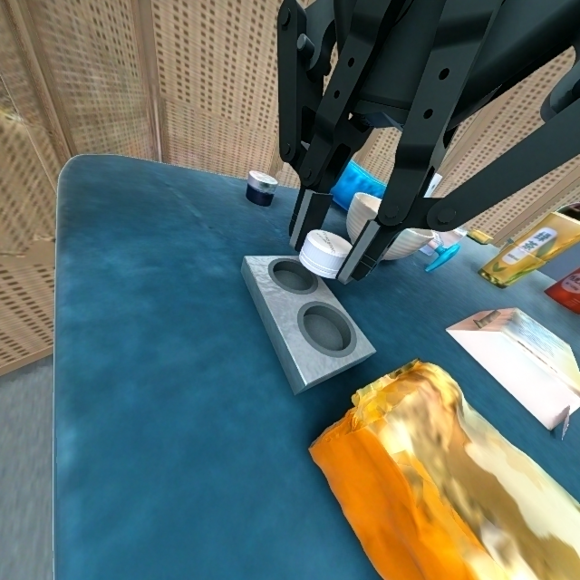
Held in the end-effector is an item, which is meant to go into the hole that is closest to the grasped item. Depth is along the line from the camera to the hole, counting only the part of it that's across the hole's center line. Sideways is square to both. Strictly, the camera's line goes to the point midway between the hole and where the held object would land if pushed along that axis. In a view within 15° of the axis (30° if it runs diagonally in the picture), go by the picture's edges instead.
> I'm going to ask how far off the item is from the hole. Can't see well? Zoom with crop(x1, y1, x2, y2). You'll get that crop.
crop(250, 200, 380, 330)
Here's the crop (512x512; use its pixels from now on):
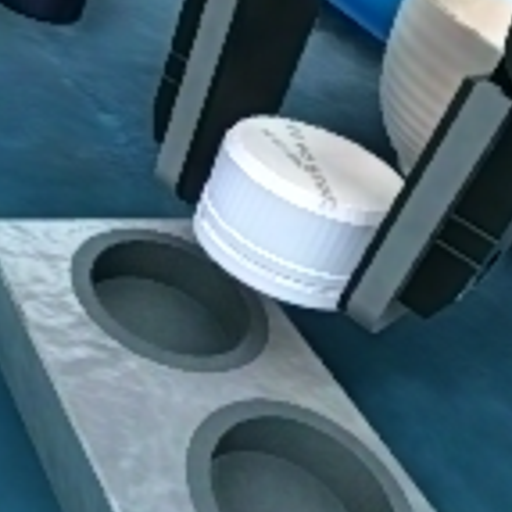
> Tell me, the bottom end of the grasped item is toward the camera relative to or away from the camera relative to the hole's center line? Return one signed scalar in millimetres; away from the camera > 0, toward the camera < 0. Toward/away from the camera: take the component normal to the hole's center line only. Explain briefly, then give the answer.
Bottom at [283, 250], hole at [172, 294]
Gap along the axis ≈ 22.4 mm
Pushed straight in, it lands at [231, 340]
Its miss has a component of 14.0 px toward the camera
Scale that way ≈ 3.03 px/mm
Offset = 14.0 / 3.03 = 4.6 mm
So: -4.6
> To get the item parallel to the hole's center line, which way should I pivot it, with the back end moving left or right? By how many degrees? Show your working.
Bottom at [283, 250]
10 mm back along its center line: [307, 200]
If it were straight, that would be at [310, 203]
The difference has a component of 4.3 px left
At about 6.09 px/mm, that's 4.3 / 6.09 = 0.7 mm
Its back end leans asin(0.7 / 10) = 4° that way, so its bottom points right
So: right, 4°
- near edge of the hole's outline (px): [144, 341]
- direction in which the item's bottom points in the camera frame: [-0.29, 0.74, 0.60]
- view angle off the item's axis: 64°
